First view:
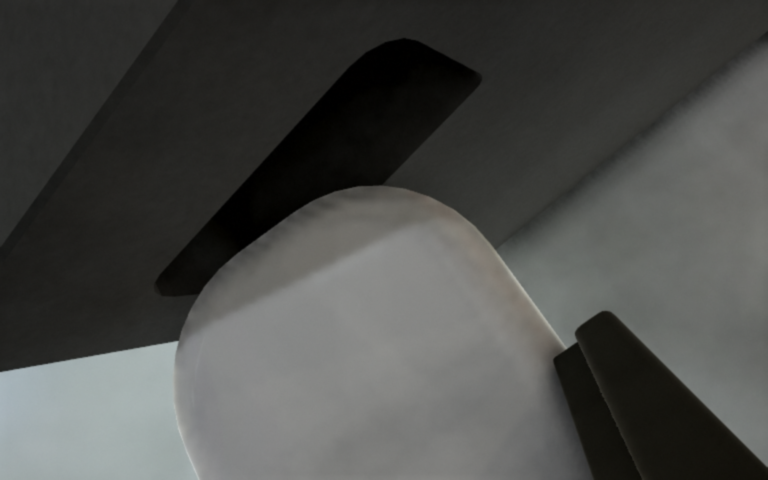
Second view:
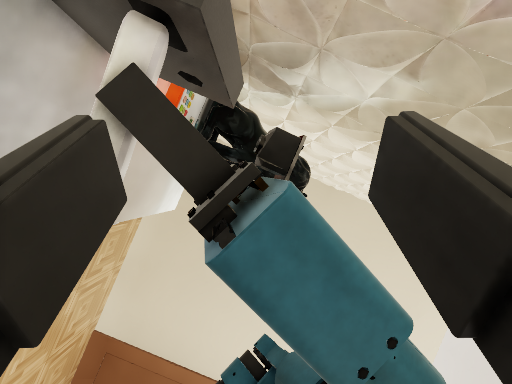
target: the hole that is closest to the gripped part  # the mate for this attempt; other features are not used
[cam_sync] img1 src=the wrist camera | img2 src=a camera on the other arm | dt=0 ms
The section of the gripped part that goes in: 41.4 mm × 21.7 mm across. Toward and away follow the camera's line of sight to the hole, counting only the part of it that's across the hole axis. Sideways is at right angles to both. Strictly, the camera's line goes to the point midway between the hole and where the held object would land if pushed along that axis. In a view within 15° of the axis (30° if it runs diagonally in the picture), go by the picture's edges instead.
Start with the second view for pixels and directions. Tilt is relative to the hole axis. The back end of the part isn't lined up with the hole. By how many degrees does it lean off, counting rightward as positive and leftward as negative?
+3.8°

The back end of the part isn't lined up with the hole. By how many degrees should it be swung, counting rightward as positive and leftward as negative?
-3.8°

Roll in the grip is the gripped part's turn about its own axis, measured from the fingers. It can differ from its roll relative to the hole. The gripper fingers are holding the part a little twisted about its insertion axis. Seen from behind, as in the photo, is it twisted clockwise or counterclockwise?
Clockwise

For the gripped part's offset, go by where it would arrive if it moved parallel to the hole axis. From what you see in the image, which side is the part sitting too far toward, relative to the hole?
The left

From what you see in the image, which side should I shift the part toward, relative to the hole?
The right

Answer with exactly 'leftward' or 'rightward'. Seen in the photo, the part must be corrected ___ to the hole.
rightward

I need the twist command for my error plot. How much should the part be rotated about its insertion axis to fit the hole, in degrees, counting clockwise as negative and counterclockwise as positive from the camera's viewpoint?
20.0°

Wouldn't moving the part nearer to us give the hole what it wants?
No

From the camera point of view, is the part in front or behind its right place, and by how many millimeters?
In front, 6.9 mm
